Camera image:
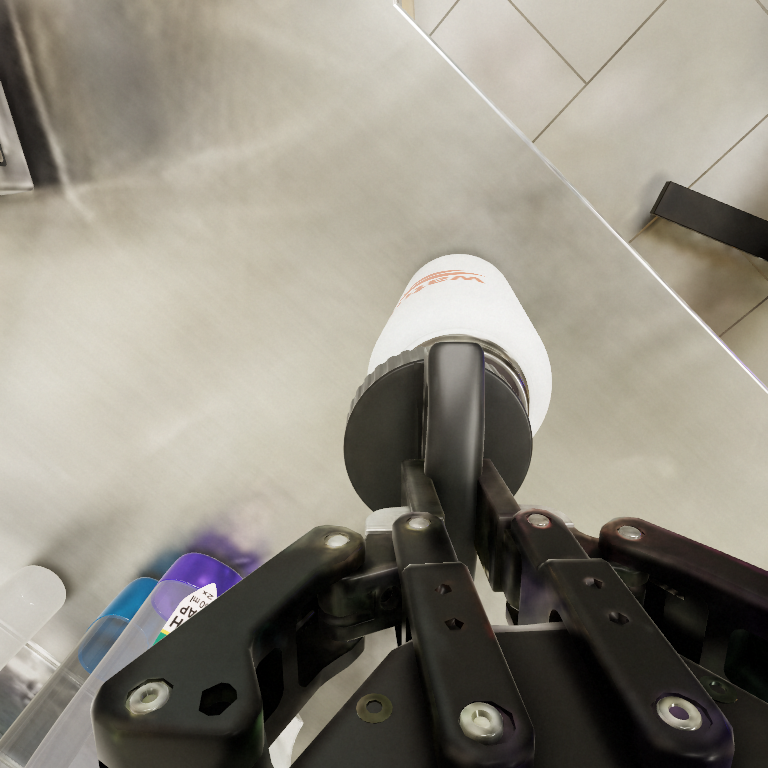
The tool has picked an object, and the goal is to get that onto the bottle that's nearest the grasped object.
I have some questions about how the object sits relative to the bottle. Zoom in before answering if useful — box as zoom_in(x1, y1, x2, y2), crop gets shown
zoom_in(250, 280, 560, 590)
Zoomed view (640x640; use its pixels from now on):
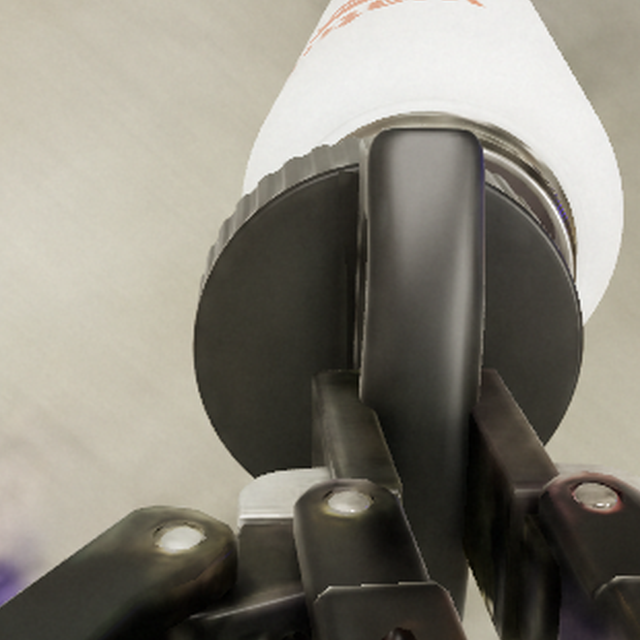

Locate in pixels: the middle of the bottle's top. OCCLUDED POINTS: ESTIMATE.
(428, 277)

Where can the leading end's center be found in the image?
(378, 311)

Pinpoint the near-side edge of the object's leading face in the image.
(384, 134)

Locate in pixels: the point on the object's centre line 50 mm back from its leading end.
(409, 429)

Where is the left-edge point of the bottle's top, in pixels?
(285, 269)

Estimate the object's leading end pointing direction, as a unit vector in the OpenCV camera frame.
[-0.01, -0.27, 0.96]

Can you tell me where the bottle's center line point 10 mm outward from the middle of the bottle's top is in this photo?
(428, 296)

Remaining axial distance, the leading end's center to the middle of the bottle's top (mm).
21.8 mm

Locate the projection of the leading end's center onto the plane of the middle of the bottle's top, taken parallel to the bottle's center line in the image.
(382, 269)

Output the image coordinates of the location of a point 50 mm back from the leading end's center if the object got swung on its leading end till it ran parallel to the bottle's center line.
(364, 444)

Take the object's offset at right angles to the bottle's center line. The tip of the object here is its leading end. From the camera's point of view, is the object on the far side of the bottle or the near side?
The near side

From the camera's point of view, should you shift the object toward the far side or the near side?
The far side

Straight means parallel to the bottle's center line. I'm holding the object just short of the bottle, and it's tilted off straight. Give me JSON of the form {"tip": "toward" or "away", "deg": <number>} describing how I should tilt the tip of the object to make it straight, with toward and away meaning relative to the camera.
{"tip": "toward", "deg": 3}

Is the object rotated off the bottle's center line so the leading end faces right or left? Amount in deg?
left, 7°

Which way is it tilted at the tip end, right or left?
left

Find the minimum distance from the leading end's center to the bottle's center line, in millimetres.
9.6 mm
